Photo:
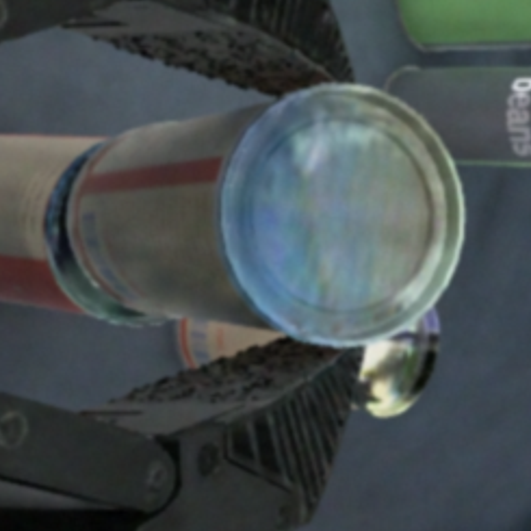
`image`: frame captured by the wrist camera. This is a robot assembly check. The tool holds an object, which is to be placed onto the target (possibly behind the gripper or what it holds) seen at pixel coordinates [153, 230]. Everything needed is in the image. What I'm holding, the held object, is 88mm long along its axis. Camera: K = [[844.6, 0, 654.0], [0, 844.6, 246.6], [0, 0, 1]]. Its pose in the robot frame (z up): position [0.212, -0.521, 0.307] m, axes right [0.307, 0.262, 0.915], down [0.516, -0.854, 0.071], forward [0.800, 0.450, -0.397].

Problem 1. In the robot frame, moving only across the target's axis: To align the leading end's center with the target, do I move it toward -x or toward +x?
+x
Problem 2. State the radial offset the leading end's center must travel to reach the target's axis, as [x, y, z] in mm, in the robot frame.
[1.4, -3.1, 0.0]
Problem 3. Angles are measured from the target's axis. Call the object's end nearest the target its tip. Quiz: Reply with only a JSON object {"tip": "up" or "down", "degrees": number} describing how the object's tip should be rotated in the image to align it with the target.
{"tip": "up", "degrees": 2}
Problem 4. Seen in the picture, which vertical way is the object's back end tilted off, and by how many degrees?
Up, 2°
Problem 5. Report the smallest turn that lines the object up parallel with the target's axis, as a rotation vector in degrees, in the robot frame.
[-6, 17, 0]
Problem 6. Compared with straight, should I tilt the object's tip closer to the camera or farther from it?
Closer to the camera.
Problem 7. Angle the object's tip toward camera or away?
toward
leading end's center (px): (180, 220)
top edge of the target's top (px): (163, 134)
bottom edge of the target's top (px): (143, 327)
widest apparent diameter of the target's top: 193 px
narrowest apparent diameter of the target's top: 181 px
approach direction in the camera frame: [-0.91, -0.07, 0.40]
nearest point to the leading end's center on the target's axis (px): (178, 233)
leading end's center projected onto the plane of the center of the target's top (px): (154, 218)
